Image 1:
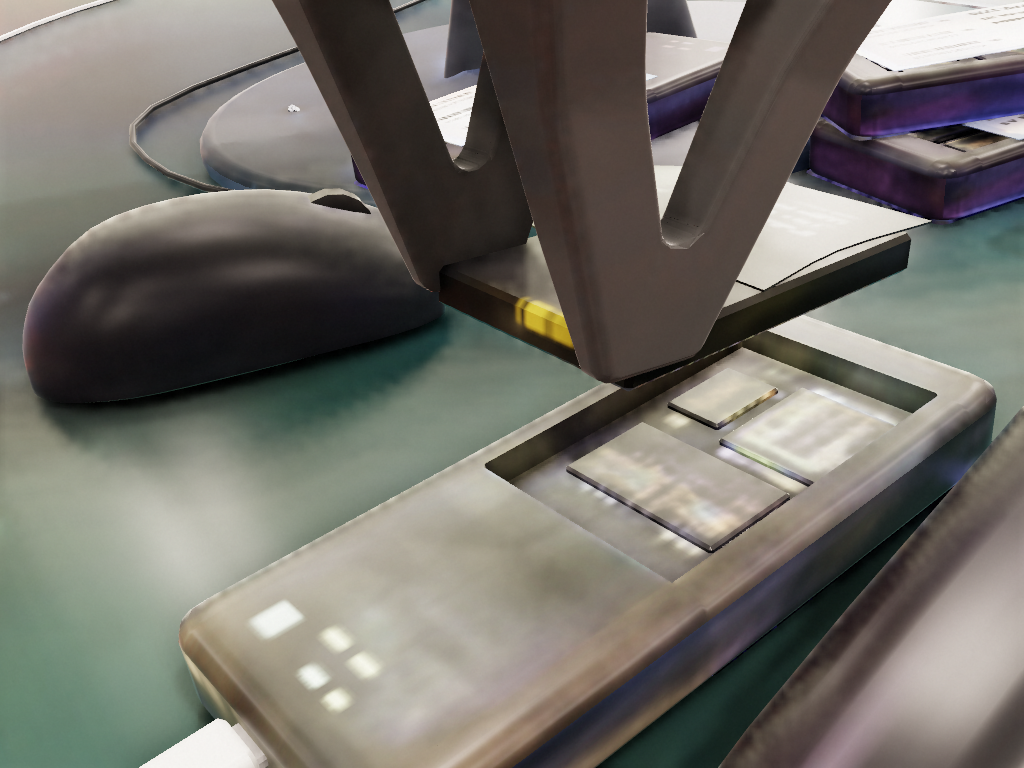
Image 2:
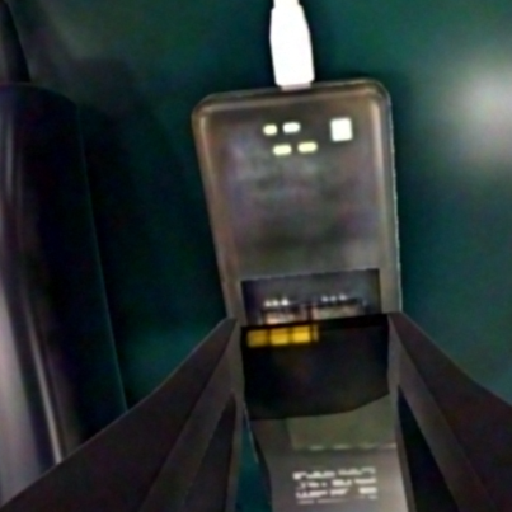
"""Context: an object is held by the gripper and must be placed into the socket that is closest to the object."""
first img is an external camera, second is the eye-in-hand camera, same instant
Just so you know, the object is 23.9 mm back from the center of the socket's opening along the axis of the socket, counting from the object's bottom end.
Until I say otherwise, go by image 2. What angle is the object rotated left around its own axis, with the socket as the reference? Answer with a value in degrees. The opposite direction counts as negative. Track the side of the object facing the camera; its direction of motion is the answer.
1

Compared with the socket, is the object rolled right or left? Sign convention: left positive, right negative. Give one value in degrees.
1

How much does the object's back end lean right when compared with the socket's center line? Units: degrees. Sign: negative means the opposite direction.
0

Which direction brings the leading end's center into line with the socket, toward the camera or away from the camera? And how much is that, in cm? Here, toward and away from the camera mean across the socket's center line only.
away, 0.49 cm

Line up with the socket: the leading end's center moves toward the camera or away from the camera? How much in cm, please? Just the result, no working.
away, 0.49 cm

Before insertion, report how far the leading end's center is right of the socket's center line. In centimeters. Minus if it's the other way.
0.07

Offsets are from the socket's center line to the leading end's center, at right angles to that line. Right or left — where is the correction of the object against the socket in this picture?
Left

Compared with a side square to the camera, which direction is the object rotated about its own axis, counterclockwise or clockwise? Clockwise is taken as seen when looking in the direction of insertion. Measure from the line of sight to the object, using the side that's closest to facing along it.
counterclockwise

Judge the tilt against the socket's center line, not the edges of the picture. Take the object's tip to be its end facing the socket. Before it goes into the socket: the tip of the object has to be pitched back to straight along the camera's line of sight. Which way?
Away from the lens

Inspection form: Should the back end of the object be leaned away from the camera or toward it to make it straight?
The back end should be leaned 6° toward the camera.
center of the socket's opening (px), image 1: (712, 429)
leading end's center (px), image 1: (678, 287)
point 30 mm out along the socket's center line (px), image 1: (708, 234)
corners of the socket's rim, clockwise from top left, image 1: (479, 466), (741, 320), (941, 394), (672, 584)
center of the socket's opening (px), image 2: (319, 363)
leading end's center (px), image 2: (324, 408)
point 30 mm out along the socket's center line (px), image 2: (322, 443)
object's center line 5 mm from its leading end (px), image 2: (324, 425)
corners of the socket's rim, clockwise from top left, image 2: (238, 280), (380, 266), (391, 437), (267, 446)
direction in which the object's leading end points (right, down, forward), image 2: [0.01, -0.46, 0.89]
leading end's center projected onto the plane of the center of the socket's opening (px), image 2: (321, 348)
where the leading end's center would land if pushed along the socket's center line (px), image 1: (683, 441)
